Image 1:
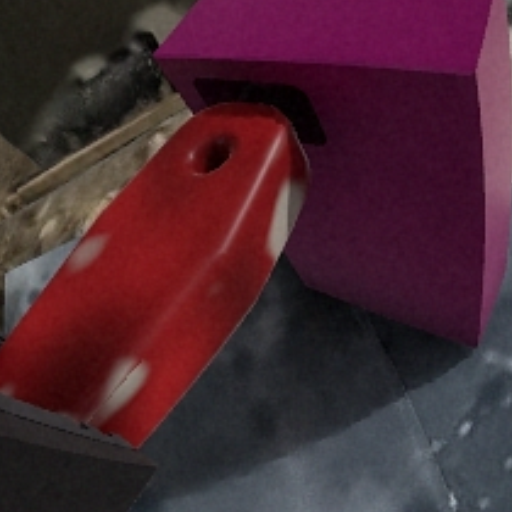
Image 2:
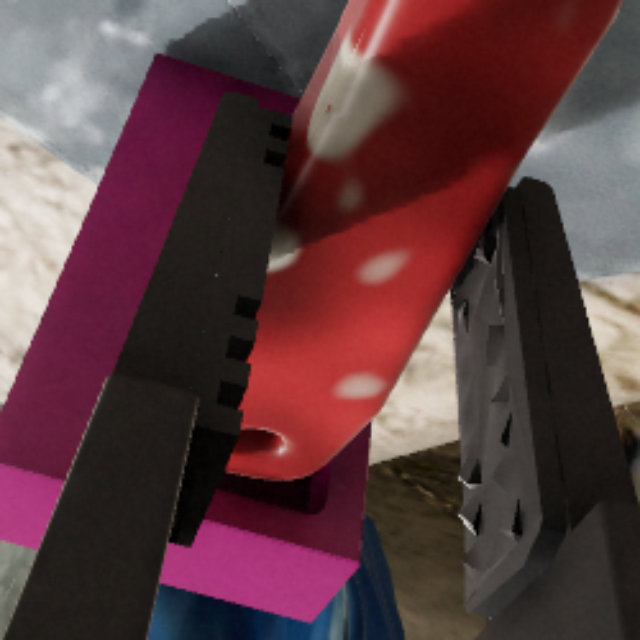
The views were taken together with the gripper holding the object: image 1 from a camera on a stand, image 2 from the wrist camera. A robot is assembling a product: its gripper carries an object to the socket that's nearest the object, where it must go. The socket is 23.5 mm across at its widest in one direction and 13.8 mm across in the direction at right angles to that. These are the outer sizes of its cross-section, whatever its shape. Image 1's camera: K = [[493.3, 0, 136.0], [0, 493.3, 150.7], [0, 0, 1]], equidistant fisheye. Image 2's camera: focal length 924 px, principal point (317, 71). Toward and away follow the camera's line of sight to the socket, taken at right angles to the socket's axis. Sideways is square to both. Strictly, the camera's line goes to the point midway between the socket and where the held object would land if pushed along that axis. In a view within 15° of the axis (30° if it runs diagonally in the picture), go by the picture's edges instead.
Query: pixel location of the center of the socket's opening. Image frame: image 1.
(257, 110)
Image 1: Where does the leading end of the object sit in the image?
(264, 125)
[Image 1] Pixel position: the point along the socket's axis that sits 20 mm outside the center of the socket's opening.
(193, 207)
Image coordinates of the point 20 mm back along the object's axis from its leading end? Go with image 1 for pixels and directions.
(196, 222)
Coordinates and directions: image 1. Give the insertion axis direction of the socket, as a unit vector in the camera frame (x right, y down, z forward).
[0.57, -0.76, 0.32]
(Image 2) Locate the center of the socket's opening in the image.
(255, 452)
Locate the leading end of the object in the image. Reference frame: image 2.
(244, 436)
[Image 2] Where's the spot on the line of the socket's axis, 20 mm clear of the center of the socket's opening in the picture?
(293, 384)
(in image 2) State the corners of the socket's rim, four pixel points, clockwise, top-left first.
(190, 389), (335, 431), (324, 519), (168, 475)
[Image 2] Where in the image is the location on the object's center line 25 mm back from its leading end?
(287, 355)
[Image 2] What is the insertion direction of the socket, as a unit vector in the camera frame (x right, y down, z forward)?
[-0.30, 0.72, 0.63]
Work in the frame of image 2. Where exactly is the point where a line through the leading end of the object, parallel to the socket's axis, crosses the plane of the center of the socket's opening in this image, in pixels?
(240, 443)
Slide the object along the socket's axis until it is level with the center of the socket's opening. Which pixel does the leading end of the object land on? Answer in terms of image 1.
(270, 114)
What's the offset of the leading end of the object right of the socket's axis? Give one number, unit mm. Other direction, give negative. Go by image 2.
-2.6
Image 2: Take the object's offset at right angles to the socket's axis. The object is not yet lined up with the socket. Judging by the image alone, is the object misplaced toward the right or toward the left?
Toward the left
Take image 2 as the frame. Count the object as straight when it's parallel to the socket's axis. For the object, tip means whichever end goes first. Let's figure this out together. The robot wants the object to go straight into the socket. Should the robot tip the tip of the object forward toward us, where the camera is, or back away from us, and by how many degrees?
Forward toward us, 3 degrees.
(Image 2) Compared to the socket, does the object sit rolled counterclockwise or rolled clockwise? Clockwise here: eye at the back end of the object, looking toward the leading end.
Counterclockwise
